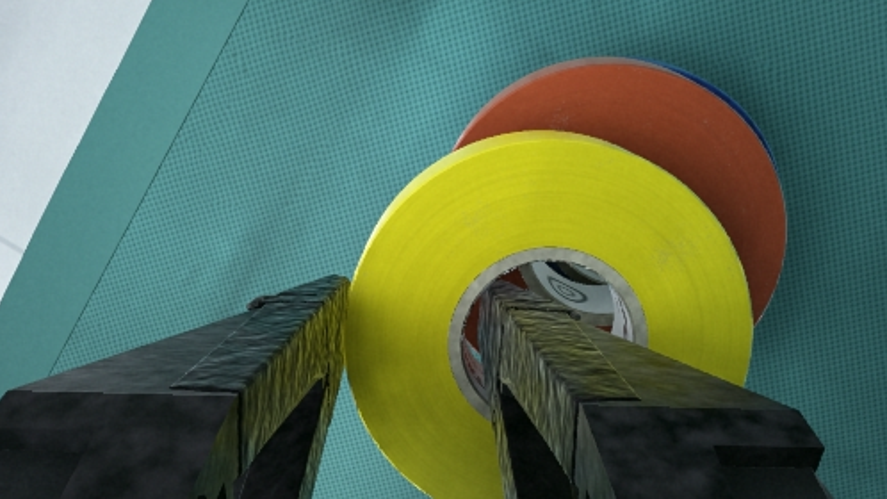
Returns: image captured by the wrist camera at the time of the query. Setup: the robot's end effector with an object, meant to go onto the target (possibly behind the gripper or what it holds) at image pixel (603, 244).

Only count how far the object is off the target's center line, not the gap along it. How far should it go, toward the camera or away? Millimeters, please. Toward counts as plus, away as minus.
+11 mm

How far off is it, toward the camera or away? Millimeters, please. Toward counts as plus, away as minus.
-11 mm

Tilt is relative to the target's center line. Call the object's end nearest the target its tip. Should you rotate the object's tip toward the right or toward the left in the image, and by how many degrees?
Toward the right, 6°

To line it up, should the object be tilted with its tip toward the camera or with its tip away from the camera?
Tilt it 4° with its tip toward the camera.

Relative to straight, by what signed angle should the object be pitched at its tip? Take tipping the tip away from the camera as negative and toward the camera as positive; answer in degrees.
+4°

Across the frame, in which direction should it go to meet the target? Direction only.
right

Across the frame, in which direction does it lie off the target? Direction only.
left
